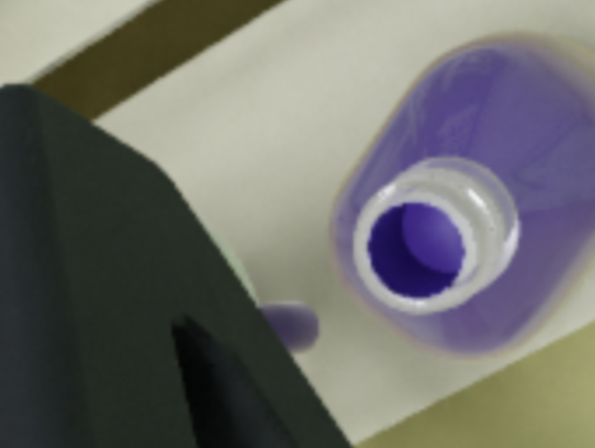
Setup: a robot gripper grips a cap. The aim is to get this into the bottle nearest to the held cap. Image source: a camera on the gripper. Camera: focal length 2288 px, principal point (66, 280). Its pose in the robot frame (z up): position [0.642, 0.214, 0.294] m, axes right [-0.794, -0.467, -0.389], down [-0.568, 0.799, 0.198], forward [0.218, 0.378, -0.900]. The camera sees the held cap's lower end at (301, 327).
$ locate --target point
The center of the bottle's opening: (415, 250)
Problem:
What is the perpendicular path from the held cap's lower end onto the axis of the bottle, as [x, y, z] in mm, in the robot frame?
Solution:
[1.2, 4.6, 0.0]
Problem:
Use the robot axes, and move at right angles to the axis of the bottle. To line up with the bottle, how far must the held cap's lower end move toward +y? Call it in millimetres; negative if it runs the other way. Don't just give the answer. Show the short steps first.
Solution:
Move to the right ≈ -3.4 mm, along [-0.86, -0.51, 0.00]
Move toward the bottom of the picture ≈ 3.4 mm, along [-0.51, 0.86, 0.00]
y: -3.4 × -0.51 + 3.4 × 0.86 = 4.7 mm
Answer: 4.7
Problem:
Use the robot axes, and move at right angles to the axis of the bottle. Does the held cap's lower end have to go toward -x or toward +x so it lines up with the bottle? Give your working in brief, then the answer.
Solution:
Move to the right ≈ -3.4 mm, along [-0.86, -0.51, 0.00]
Move toward the bottom of the picture ≈ 3.4 mm, along [-0.51, 0.86, 0.00]
x: -3.4 × -0.86 + 3.4 × -0.51 = 1.2 mm
Answer: +x
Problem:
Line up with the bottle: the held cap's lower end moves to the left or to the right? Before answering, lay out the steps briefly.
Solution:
Leading end at (301, 327), bottle at (415, 250)
Gap along the axis ≈ 46.5 mm
Pushed straight in, it lands at (452, 216)
Its miss has a component of 36.4 px to the right
Scale that way ≈ 10.78 px/mm
Offset = 36.4 / 10.78 = 3.4 mm
Answer: left
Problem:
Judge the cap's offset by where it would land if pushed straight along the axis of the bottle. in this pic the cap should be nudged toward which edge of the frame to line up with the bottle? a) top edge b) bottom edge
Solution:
b
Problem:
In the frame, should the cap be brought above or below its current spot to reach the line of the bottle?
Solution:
Below
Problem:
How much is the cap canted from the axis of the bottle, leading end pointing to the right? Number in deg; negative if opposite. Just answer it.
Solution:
5
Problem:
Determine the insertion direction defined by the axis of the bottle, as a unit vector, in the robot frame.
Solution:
[0.00, 0.00, -1.00]
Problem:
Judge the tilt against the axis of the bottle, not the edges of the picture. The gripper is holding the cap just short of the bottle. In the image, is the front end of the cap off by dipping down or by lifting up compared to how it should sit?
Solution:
down
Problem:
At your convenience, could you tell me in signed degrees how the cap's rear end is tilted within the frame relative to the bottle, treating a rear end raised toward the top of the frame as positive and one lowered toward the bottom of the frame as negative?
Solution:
+10°
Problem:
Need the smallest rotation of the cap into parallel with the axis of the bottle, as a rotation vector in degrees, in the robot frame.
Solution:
[-6, -10, 0]
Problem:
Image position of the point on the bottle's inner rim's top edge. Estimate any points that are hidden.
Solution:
(417, 202)
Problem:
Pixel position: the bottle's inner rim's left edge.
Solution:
(367, 246)
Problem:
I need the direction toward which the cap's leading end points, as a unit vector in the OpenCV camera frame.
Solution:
[0.46, -0.01, 0.89]
